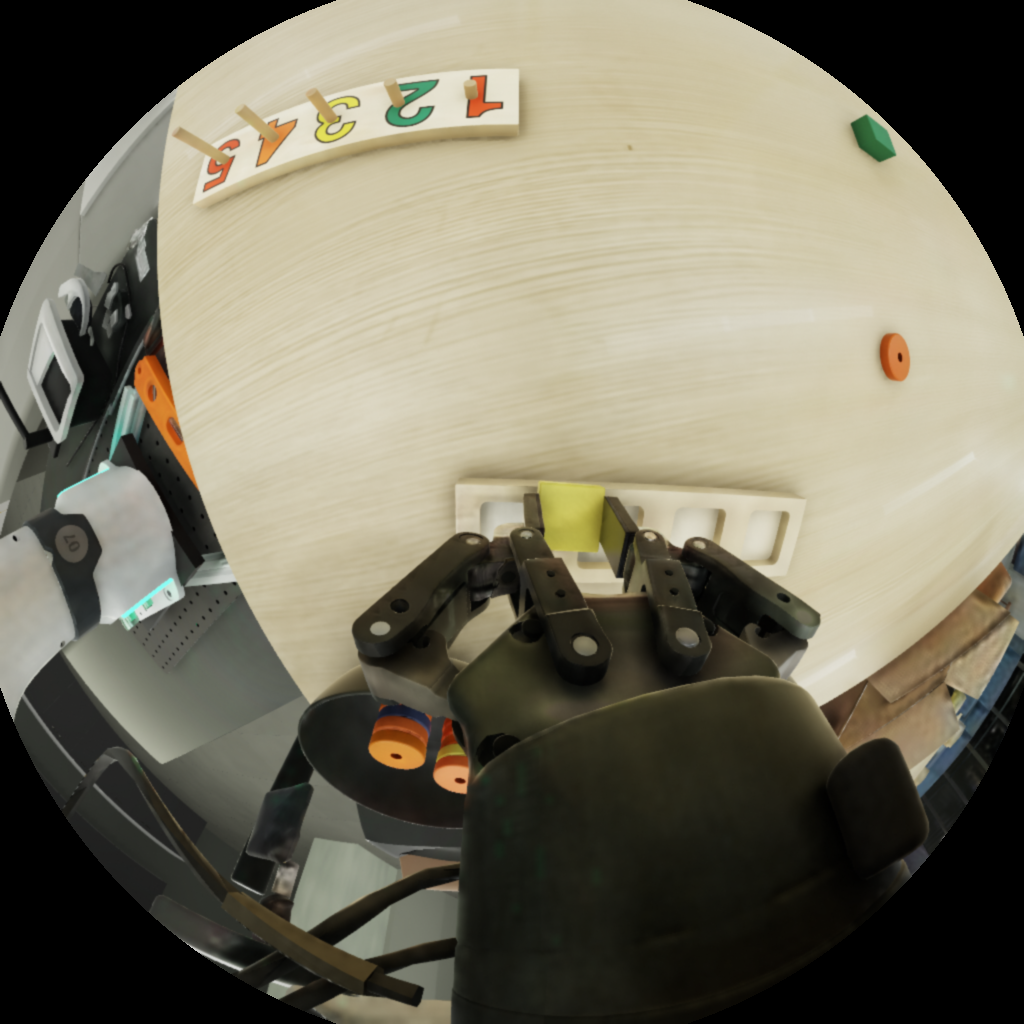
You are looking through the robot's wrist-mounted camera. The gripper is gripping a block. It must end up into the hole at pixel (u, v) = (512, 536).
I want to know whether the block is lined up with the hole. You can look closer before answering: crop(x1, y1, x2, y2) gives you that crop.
crop(370, 300, 700, 630)
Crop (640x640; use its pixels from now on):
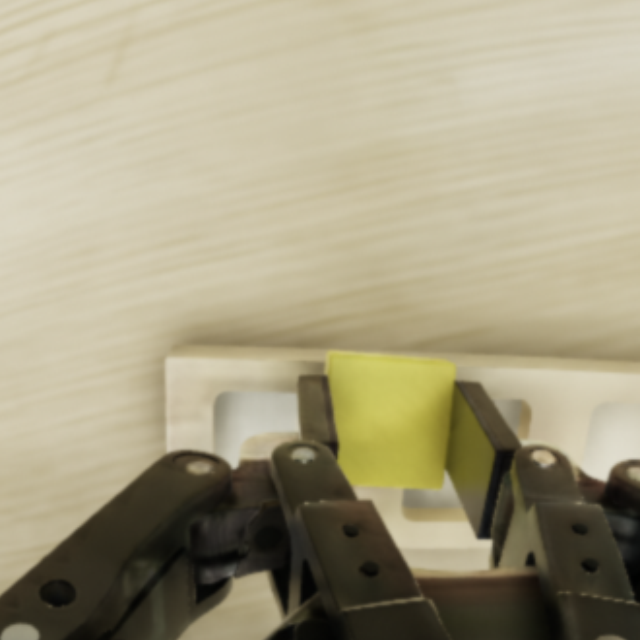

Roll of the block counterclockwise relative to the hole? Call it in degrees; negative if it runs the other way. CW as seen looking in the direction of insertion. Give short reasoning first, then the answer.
Across its leading end, its midline runs from [375, 476] to [387, 354]
Matched to the hole, that would run from [377, 476] to [384, 353]
So it's rolled about 2° clockwise
Answer: -2

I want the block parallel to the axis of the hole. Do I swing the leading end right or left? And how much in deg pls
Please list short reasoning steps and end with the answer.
Leading end at [381, 416]
10 mm back along its center line: [388, 423]
If it were straight, that would be at [387, 430]
The difference has a component of 2.3 px right
At about 4.21 px/mm, that's 2.3 / 4.21 = 0.5 mm
Its tail end leans asin(0.5 / 10) = 3° that way, so its leading end points left
Answer: Right, 3 degrees

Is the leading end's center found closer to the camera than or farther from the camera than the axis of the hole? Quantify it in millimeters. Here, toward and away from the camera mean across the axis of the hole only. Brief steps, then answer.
Leading end at [381, 416], hole at [276, 458]
Gap along the axis ≈ 7.0 mm
Pushed straight in, it lands at [377, 407]
Its miss has a component of 31.3 px closer to the camera
Scale that way ≈ 3.59 px/mm
Offset = 31.3 / 3.59 = 8.7 mm
Answer: Closer, 8.7 mm

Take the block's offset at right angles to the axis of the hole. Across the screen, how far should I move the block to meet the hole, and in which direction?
28.4 mm to the left

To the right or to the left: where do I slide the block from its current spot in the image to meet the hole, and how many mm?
To the left, 28.4 mm

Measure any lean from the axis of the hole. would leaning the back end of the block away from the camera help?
yes

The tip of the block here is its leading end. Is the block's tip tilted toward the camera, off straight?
No.
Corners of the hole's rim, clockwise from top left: [213, 390], [344, 394], [335, 521], [212, 517]
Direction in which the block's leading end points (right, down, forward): [-0.02, -0.17, 0.98]
